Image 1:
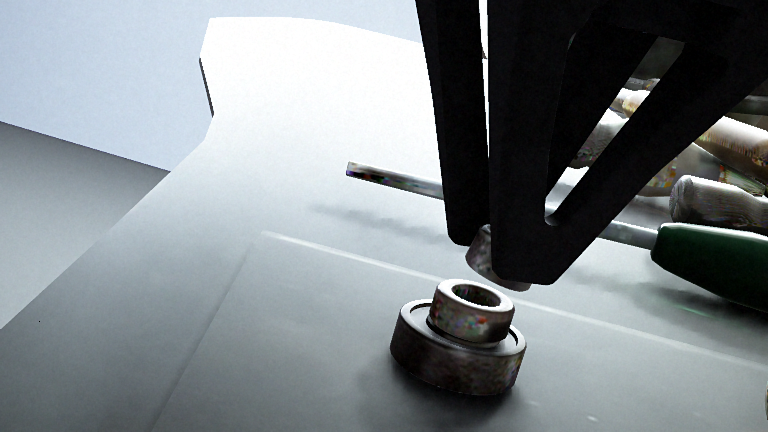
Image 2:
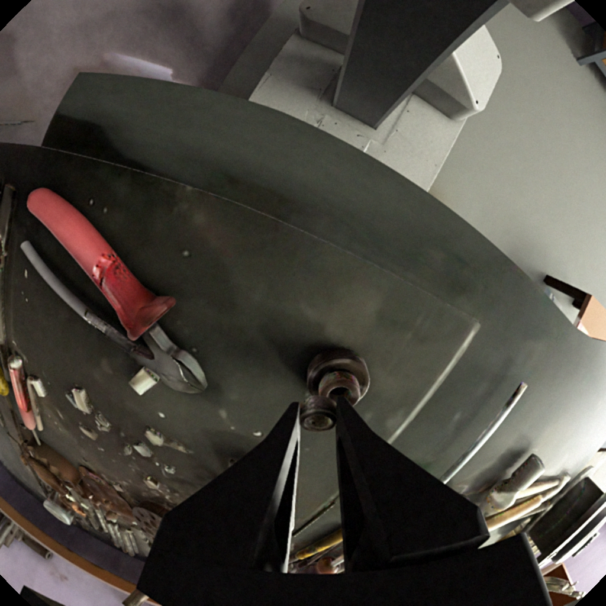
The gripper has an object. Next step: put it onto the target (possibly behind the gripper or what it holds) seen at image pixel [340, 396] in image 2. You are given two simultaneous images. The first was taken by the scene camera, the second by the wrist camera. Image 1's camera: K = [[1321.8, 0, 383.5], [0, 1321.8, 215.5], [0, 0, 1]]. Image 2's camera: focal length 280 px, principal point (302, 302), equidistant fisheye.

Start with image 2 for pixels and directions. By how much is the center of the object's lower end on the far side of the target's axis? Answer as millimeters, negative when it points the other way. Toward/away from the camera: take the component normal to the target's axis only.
-3.9
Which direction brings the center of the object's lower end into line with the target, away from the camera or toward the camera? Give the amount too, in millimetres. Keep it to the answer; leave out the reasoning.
away, 3.9 mm
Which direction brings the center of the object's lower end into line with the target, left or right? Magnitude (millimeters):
right, 10.0 mm
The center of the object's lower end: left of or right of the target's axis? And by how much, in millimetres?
left, 10.0 mm
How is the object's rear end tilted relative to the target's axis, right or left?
left
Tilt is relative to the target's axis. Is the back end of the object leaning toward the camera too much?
No
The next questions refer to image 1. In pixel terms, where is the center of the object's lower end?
(495, 275)
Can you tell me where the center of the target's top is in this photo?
(476, 295)
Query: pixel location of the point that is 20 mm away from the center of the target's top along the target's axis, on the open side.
(500, 215)
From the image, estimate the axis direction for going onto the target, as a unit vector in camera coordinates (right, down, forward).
[-0.25, 0.92, 0.30]
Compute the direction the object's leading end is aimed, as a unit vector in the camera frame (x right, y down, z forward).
[-0.43, 0.88, 0.22]
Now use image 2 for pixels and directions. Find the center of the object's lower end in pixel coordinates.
(317, 405)
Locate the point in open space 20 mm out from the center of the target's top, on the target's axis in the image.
(344, 427)
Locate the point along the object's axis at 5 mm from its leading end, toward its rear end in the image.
(317, 415)
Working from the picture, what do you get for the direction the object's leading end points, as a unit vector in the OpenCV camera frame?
[0.04, -0.53, 0.85]
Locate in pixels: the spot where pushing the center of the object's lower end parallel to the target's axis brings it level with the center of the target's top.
(317, 392)
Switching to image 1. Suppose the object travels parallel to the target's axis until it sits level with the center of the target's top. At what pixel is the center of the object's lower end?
(483, 313)
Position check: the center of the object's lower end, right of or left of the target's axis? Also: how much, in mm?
right, 2.8 mm
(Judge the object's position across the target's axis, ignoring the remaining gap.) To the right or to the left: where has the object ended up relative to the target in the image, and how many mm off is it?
To the right, 2.8 mm
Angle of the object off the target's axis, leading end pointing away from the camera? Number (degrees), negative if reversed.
-5
